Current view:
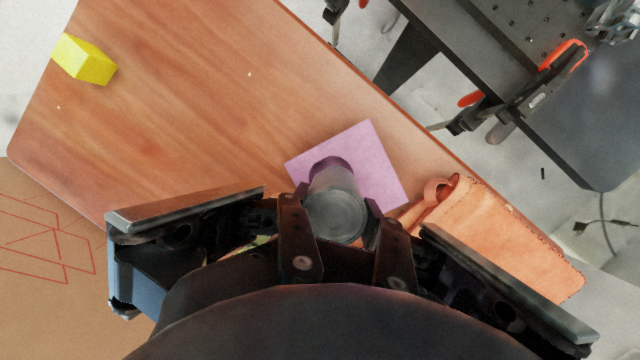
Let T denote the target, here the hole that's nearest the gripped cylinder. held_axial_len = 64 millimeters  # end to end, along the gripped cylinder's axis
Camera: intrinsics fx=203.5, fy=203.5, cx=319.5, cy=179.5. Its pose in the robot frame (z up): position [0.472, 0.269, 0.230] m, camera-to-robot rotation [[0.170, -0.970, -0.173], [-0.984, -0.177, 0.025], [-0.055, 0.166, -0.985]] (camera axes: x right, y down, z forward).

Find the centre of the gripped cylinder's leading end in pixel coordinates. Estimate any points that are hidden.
(334, 187)

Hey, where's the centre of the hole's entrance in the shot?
(331, 178)

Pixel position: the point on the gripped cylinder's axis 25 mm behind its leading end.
(334, 197)

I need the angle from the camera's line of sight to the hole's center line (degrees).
9.1°

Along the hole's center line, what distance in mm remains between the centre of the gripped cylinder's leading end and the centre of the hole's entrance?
Unclear when looking along the axis: probably 2 to 23 mm. A look from the side would settle it.

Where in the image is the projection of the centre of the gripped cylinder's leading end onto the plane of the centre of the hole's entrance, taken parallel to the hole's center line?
(334, 186)

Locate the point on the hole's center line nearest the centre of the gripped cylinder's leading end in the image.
(331, 179)

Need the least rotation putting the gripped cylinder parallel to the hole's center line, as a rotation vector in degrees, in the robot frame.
[0, 6, 0]

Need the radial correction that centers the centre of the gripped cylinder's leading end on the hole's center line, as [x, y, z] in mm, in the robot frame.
[7.0, 4.0, 0.0]

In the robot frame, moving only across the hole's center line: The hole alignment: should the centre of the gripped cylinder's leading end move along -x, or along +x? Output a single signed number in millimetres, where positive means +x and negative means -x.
7

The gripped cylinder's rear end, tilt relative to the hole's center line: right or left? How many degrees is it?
Left, 1.0°

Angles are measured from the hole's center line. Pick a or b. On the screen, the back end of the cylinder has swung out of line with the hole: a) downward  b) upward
a

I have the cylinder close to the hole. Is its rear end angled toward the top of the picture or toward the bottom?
Bottom

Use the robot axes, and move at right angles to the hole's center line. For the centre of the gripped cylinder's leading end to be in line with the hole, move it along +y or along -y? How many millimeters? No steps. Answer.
+y, 4 mm

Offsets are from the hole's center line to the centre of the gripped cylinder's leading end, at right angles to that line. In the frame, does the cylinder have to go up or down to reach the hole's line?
It has to go up in the frame.

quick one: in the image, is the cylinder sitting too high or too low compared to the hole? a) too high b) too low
b

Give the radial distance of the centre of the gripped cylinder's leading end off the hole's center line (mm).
8 mm
